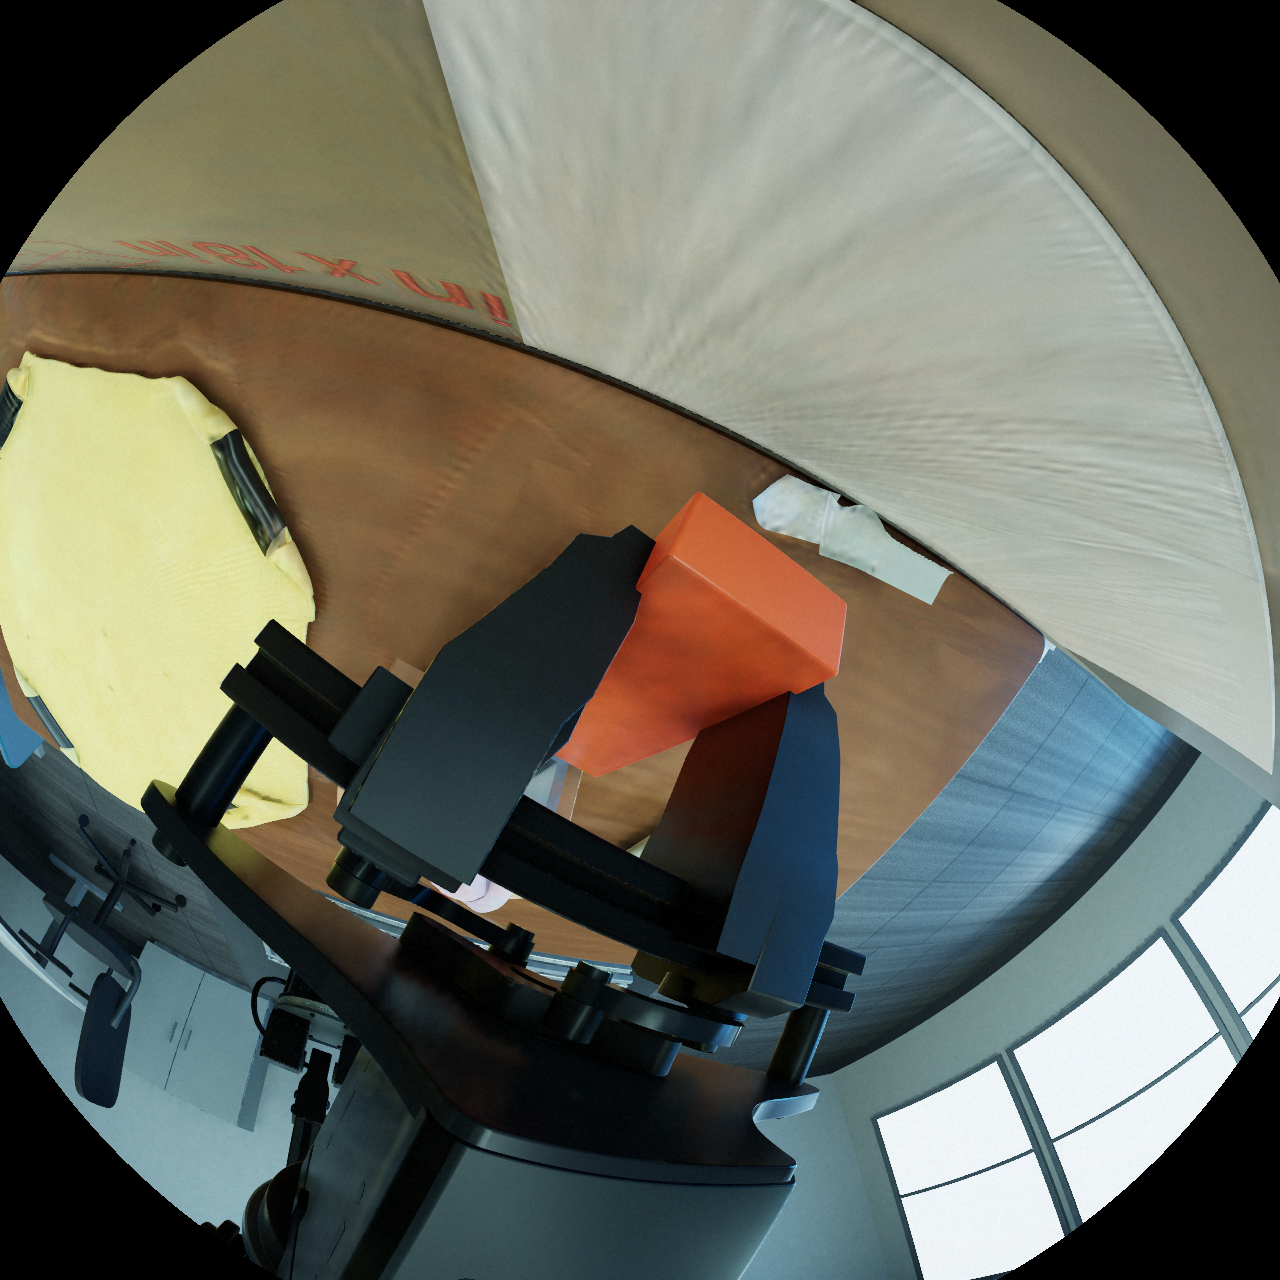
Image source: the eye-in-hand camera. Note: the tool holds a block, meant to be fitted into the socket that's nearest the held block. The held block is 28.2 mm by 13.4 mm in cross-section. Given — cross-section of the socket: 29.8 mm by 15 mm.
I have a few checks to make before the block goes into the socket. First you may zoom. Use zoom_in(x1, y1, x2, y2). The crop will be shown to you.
zoom_in(300, 450, 840, 990)
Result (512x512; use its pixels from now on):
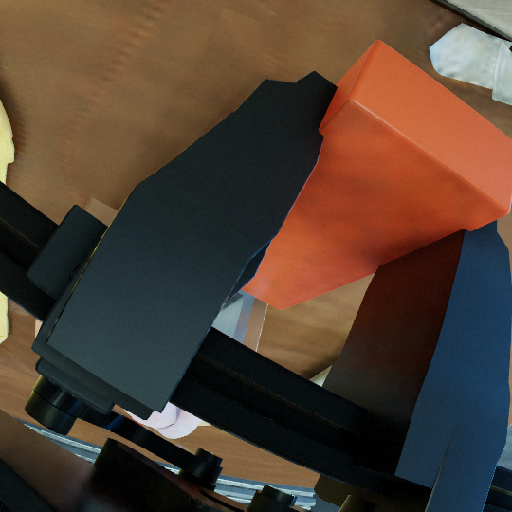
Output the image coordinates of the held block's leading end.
(247, 268)
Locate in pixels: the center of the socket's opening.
(194, 298)
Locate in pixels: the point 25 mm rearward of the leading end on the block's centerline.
(279, 245)
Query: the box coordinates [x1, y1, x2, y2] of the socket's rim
[139, 255, 244, 339]
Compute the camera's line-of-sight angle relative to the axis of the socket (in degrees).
24.4°
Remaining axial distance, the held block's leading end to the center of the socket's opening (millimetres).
11.8 mm
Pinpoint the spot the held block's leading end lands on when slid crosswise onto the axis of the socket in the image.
(207, 286)
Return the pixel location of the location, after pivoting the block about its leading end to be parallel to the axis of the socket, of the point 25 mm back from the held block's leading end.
(290, 235)
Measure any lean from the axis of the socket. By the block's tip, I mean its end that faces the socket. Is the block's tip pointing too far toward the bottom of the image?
No
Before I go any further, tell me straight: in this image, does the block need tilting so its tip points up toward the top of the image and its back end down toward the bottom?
No
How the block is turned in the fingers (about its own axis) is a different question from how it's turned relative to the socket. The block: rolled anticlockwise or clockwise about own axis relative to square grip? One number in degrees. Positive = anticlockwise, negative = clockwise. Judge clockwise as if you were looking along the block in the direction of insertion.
2.4
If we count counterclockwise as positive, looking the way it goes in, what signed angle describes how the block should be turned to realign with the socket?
7.2°
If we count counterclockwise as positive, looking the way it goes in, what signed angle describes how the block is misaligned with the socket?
-7.2°
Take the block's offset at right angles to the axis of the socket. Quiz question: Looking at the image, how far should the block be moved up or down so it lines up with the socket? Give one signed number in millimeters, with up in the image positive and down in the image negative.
-8.4 mm
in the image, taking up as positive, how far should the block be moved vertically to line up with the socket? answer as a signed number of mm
-8.4 mm
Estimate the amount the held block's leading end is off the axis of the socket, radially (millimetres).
14.2 mm
